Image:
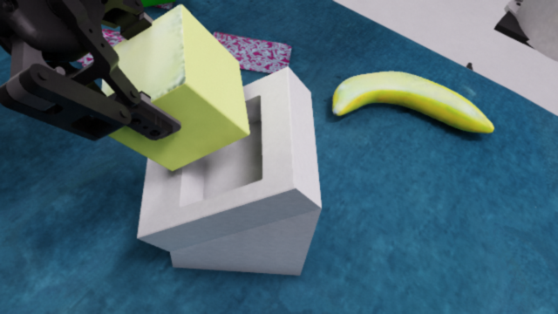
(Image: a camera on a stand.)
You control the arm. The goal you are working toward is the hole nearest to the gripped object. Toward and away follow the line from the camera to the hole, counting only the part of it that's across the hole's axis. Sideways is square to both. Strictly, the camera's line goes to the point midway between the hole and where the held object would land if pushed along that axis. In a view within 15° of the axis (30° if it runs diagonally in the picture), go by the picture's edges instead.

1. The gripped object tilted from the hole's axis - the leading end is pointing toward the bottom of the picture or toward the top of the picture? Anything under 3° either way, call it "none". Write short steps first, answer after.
Leading end at [206, 116]
50 mm back along its center line: [161, 81]
If it were straight, that would be at [160, 79]
The difference has a component of 1.0 px toward the bottom of the picture
At about 1.47 px/mm, that's 1.0 / 1.47 = 0.7 mm
Its rear end leans asin(0.7 / 50) = 1° that way, so its leading end points toward the top of the picture
Final answer: none
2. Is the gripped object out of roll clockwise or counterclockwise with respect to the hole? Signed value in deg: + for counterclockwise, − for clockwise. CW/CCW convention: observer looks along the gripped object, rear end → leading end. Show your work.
Across its leading end, its midline runs from [170, 134] to [245, 96]
Matched to the hole, that would run from [170, 130] to [245, 100]
So it's rolled about 6° counterclockwise
Final answer: 6
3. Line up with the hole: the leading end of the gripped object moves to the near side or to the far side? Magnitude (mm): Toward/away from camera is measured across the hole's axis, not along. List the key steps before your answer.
Leading end at [206, 116], hole at [220, 150]
Gap along the axis ≈ 8.7 mm
Pushed straight in, it lands at [213, 121]
Its miss has a component of 22.8 px to the far side
Scale that way ≈ 0.85 px/mm
Offset = 22.8 / 0.85 = 26.8 mm
Final answer: 26.8 mm to the near side
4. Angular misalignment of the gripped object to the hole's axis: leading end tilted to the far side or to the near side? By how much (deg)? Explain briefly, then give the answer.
If it were straight, the gripped object would be seen about 53° from end-on
It's seen about 49° from end-on
Its rear end leans 53 - 49 = 4° to the near side, so its leading end points to the far side
Final answer: 4° to the far side
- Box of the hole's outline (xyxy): [179, 94, 262, 207]
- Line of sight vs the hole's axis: 49°
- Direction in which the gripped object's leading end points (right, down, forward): [0.49, 0.40, 0.77]
